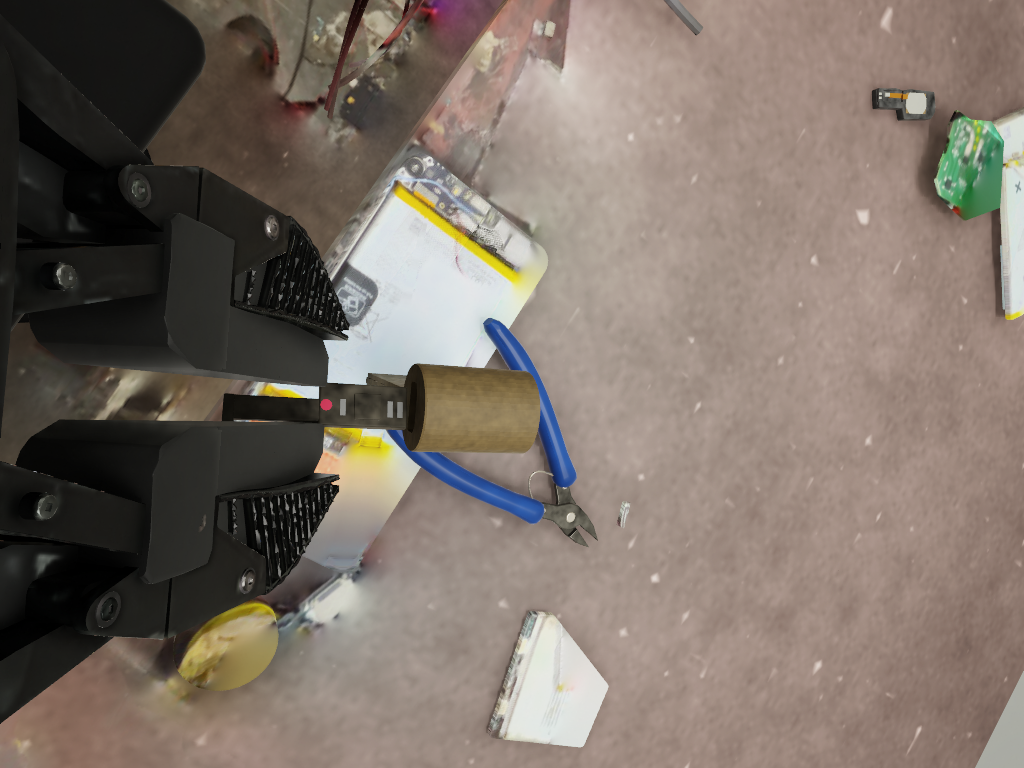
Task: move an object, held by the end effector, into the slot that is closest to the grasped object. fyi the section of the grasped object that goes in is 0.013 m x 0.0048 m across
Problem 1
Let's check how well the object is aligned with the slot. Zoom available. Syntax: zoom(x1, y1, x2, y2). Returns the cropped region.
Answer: zoom(230, 280, 470, 520)
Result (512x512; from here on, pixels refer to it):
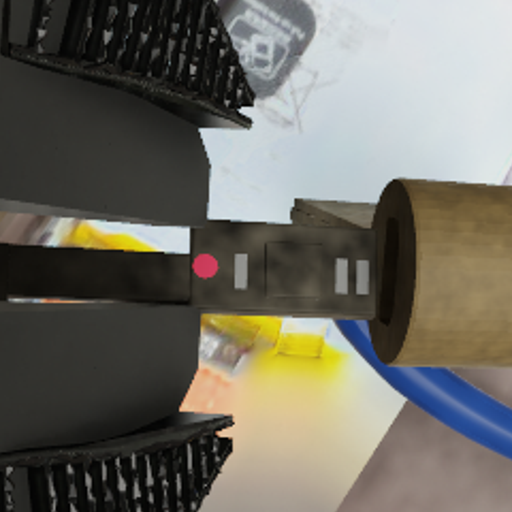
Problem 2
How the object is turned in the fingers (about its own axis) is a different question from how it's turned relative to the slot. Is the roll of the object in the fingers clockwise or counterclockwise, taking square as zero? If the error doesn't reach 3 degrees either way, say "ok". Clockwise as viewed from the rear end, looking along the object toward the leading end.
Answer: Counterclockwise
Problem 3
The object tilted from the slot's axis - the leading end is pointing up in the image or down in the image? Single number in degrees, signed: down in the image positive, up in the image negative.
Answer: 0
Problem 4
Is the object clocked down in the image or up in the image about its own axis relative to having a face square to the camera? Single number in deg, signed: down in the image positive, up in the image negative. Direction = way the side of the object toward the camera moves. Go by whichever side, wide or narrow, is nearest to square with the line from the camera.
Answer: -14
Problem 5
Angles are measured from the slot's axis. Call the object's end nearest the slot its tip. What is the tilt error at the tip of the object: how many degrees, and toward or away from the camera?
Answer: 4° toward the camera
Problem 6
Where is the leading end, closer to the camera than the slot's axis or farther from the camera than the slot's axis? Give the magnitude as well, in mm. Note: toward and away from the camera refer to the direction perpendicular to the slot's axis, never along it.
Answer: 0 mm
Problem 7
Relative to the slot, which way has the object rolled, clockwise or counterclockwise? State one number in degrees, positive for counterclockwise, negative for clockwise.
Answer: 23
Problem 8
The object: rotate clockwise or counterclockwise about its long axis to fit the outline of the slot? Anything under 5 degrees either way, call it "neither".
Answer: Clockwise
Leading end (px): (375, 274)
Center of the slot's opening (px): (389, 271)
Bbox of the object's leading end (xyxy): [371, 230, 378, 319]
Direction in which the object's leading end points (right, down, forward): [0.94, 0.06, 0.34]
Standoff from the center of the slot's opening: 2 mm
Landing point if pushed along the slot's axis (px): (389, 275)
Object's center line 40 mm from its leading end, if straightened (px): (83, 262)
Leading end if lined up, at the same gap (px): (375, 270)
